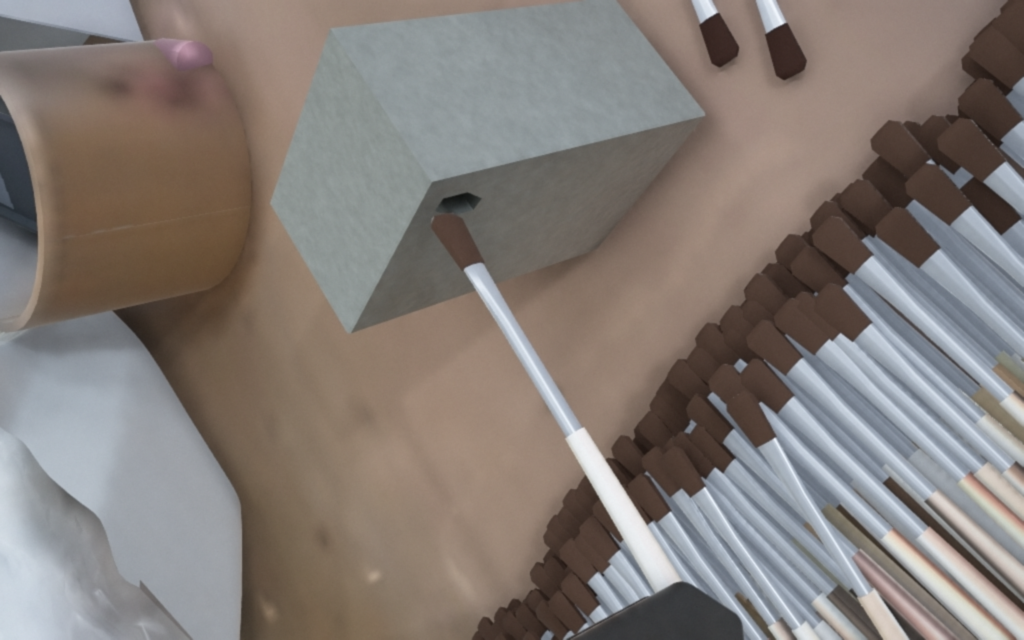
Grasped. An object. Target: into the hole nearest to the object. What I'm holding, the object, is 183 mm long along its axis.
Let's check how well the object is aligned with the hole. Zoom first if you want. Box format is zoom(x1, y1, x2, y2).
zoom(290, 110, 560, 380)
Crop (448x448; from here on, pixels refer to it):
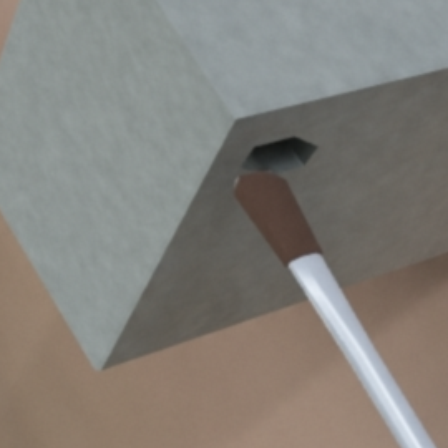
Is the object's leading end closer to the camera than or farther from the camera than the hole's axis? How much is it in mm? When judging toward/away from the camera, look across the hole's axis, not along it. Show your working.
Leading end at [252, 175], hole at [280, 156]
Gap along the axis ≈ 4.2 mm
Pushed straight in, it lands at [231, 142]
Its miss has a component of 39.1 px closer to the camera
Scale that way ≈ 4.13 px/mm
Offset = 39.1 / 4.13 = 9.5 mm
=> closer, 9.5 mm
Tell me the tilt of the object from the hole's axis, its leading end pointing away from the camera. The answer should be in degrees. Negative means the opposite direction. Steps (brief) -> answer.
If it were straight, the object would be seen about 66° from end-on
It's seen about 71° from end-on
Its rear end leans 71 - 66 = 5° farther from the camera, so its leading end points closer to the camera
=> -5
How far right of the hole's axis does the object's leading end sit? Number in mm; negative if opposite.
-3.3
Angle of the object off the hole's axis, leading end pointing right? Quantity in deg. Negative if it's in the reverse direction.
+2
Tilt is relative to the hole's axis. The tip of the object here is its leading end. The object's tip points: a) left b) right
b
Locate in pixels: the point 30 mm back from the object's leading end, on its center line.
[411, 435]
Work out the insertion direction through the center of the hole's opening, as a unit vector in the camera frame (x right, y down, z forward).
[-0.53, -0.80, 0.28]
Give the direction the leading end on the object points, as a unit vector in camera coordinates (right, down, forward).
[-0.51, -0.84, 0.20]
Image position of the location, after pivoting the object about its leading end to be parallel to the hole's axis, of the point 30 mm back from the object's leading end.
[417, 425]
